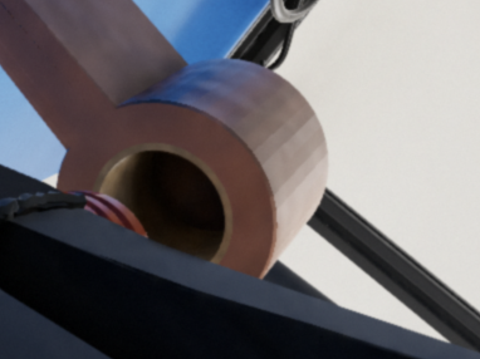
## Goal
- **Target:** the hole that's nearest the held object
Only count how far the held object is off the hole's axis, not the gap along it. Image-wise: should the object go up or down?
Down
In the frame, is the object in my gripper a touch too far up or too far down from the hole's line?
up
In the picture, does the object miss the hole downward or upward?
It misses upward in the picture.
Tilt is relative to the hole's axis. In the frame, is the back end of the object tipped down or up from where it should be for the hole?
up
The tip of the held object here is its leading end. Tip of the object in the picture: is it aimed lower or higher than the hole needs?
lower
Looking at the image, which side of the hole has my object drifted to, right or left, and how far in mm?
Right, 4 mm
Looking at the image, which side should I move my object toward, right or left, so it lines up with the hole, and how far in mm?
Left, 4 mm
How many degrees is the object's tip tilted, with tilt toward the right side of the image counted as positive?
5°
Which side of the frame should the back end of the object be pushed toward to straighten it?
Right
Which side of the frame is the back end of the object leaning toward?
Left
